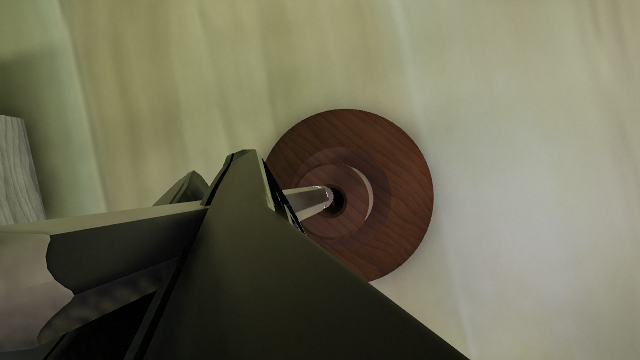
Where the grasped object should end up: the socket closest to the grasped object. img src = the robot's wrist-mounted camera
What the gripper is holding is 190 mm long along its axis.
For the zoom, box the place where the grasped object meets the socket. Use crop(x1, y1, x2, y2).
crop(280, 160, 380, 260)
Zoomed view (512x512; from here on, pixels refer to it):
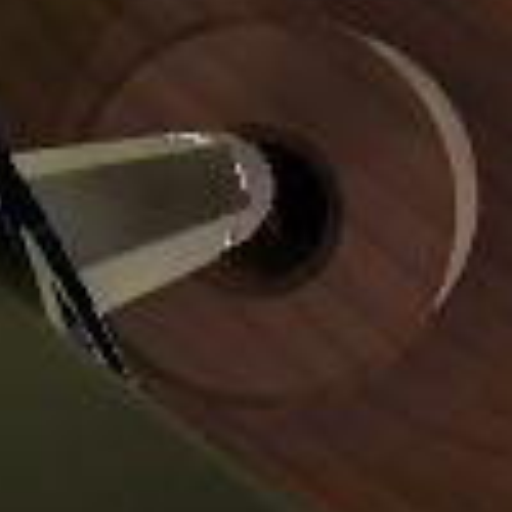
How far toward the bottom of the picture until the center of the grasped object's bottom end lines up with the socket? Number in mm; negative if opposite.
+1.5
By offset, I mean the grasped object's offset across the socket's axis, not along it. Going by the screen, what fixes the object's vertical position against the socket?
Bring it lower
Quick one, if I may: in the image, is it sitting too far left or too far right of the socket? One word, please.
left
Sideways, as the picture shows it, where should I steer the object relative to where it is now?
Further right
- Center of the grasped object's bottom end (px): [223, 187]
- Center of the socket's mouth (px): [256, 210]
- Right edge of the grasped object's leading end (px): [274, 187]
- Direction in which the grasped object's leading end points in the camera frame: [0.12, -0.01, 0.99]
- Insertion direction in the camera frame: [0.12, 0.00, 0.99]
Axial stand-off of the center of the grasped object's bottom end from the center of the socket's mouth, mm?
Hard to tell from nearly end-on: probably 0 to 7 mm. A side view would help.
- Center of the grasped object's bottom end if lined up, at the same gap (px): [254, 211]
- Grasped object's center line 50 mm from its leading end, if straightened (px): [108, 211]
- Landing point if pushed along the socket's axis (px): [225, 186]
